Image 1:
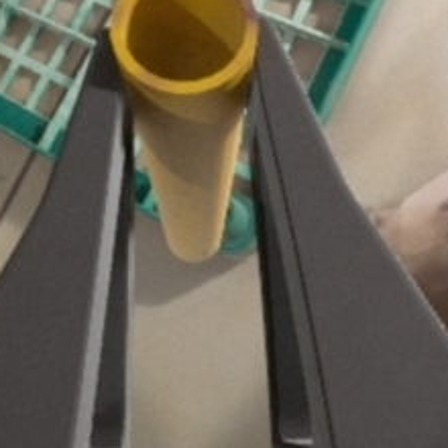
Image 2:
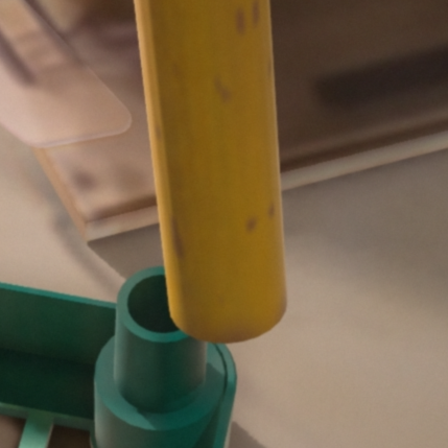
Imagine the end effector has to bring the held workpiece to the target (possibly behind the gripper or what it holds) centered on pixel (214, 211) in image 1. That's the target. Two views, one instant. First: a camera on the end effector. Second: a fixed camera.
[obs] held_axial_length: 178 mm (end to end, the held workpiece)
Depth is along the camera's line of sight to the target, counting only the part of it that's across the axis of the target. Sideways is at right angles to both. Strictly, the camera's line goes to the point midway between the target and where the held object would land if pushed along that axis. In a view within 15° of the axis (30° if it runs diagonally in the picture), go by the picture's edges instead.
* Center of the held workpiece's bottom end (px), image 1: (193, 235)
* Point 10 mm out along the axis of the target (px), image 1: (207, 207)
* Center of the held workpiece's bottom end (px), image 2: (228, 303)
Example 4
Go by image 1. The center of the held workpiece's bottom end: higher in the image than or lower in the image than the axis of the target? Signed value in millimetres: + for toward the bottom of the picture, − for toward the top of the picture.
11
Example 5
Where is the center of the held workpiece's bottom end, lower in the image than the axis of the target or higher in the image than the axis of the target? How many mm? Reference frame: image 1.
Lower, 11 mm
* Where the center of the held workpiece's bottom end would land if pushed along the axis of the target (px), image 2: (226, 319)
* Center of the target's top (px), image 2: (162, 303)
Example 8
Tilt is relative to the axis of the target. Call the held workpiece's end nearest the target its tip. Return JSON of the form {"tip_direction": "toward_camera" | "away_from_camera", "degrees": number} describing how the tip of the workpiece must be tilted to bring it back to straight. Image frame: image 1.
{"tip_direction": "toward_camera", "degrees": 12.9}
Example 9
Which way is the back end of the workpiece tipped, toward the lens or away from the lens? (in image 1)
Toward the lens
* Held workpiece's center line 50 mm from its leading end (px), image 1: (192, 209)
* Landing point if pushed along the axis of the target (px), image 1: (197, 237)
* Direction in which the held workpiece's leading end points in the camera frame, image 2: [0.08, 0.77, 0.63]
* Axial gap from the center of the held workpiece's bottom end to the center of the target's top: 5 mm
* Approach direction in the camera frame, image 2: [-0.03, 0.59, 0.81]
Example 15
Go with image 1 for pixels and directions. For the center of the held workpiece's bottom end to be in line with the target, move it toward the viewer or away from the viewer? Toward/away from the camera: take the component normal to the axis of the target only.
Toward
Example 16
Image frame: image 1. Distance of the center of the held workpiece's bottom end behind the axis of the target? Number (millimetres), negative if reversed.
1
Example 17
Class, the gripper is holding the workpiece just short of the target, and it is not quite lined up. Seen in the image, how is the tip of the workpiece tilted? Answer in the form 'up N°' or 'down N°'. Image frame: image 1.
down 8.9°
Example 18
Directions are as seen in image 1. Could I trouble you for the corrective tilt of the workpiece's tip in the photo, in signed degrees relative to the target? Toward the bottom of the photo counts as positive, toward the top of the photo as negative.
-8.9°
